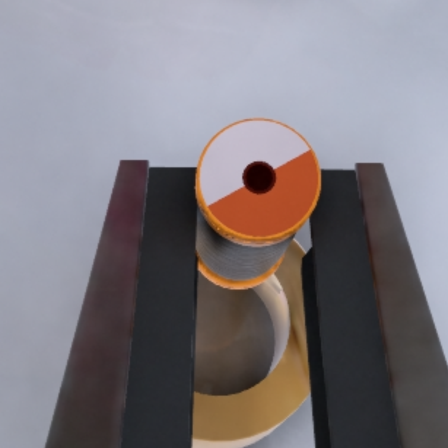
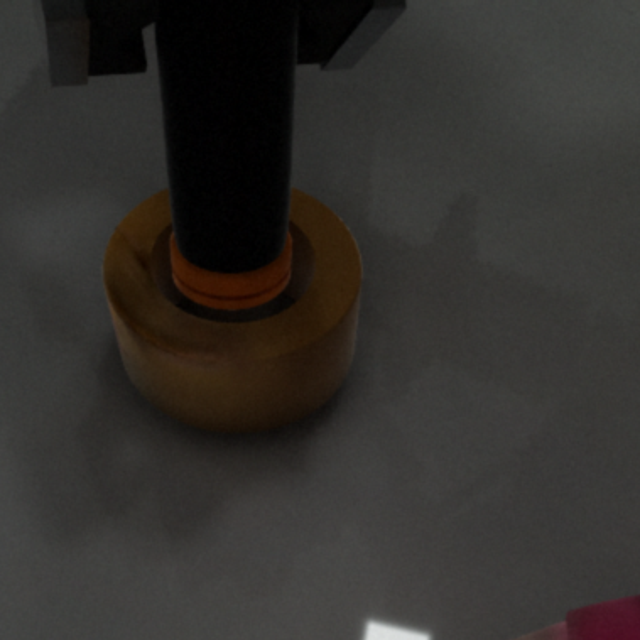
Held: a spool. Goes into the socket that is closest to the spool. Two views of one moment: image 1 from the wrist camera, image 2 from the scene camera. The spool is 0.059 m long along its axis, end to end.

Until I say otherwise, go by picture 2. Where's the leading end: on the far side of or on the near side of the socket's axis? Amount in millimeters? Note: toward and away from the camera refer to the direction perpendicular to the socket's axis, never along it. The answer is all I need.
near side, 12.6 mm
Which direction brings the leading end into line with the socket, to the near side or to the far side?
far side
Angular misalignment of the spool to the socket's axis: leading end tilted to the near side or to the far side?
near side
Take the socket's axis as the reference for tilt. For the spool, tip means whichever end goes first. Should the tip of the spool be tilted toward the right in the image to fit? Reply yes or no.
yes
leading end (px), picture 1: (237, 241)
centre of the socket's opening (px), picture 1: (216, 318)
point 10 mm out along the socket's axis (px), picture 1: (222, 308)
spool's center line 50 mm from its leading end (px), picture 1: (255, 189)
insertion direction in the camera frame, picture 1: [-0.16, 0.37, 0.92]
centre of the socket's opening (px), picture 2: (233, 259)
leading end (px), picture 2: (231, 272)
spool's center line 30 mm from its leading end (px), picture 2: (228, 87)
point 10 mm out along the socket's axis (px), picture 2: (230, 215)
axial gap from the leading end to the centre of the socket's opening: 10.2 mm
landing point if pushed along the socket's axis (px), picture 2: (235, 316)
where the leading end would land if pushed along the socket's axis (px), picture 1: (231, 255)
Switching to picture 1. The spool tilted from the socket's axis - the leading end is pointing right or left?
right
